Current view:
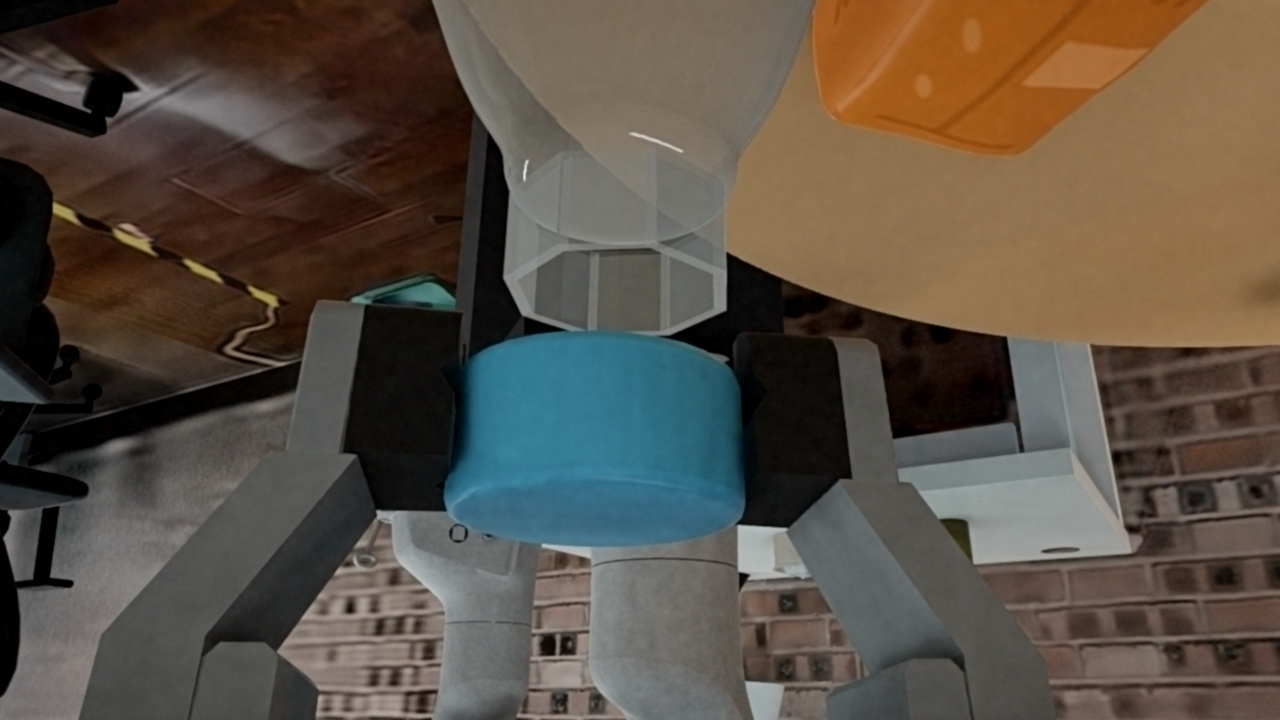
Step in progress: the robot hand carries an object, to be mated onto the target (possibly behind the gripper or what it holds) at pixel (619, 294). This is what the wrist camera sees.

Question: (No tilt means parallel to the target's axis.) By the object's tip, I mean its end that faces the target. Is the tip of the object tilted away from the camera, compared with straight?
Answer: Yes
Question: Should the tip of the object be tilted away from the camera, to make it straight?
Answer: No
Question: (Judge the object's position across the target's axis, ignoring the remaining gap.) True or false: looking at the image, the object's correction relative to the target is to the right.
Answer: True
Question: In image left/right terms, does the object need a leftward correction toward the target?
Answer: No
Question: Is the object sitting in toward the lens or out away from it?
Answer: out
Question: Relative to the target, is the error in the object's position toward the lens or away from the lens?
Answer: Away from the lens
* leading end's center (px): [598, 385]
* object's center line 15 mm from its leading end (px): [595, 520]
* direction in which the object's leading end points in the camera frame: [0.00, -0.92, 0.39]
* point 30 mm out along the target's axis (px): [612, 568]
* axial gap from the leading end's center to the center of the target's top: 10 mm
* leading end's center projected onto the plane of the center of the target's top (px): [601, 303]
